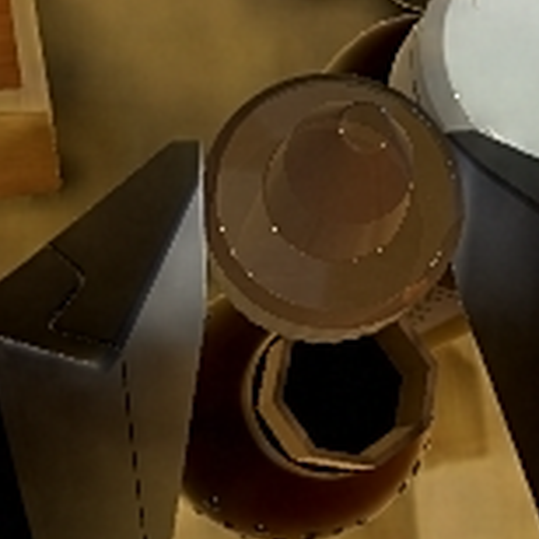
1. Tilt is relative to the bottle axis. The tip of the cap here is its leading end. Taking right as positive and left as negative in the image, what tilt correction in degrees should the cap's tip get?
-8°
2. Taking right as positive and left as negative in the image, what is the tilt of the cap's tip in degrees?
8°
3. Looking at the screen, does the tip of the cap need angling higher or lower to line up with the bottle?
Lower
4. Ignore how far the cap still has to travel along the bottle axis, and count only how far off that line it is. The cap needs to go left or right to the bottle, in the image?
Right
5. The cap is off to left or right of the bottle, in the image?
Left
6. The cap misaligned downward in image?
No
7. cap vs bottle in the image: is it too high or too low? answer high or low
high
